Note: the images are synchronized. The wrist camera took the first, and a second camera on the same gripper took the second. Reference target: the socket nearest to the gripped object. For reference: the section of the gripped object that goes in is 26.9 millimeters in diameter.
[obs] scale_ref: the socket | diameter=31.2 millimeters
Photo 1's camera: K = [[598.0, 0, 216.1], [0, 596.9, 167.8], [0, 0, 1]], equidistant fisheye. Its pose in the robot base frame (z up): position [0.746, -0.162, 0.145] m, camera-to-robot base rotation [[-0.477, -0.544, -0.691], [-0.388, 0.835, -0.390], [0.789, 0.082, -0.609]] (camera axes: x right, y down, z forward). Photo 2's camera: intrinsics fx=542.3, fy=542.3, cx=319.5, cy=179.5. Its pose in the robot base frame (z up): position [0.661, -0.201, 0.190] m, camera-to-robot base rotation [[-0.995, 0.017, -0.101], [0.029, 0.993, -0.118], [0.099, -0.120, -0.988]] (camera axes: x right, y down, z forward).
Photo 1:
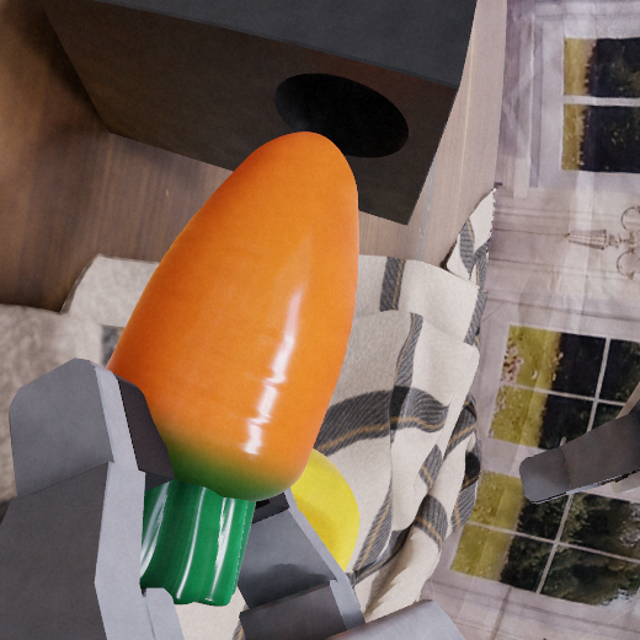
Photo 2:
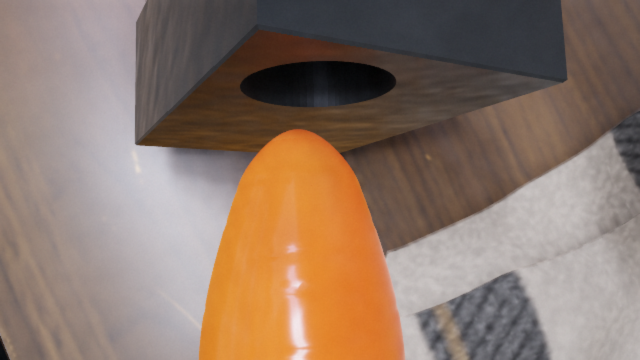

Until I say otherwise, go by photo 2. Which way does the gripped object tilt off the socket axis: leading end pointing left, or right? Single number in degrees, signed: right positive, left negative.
0.3
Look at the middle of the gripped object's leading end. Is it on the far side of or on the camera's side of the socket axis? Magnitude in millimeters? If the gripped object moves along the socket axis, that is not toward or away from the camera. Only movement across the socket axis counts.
0.6 mm to the far side
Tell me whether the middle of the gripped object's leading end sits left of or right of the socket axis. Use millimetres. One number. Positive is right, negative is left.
-4.3
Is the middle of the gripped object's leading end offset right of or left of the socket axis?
left
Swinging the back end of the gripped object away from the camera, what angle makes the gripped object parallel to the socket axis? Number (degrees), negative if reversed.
0.4
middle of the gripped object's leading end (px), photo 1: [317, 138]
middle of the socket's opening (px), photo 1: [340, 118]
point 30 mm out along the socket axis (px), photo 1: [294, 239]
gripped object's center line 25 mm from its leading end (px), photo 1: [277, 243]
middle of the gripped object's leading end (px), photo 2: [297, 130]
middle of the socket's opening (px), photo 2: [318, 87]
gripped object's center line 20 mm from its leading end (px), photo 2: [299, 232]
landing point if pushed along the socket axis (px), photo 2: [296, 88]
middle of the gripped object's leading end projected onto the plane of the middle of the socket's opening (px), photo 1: [329, 106]
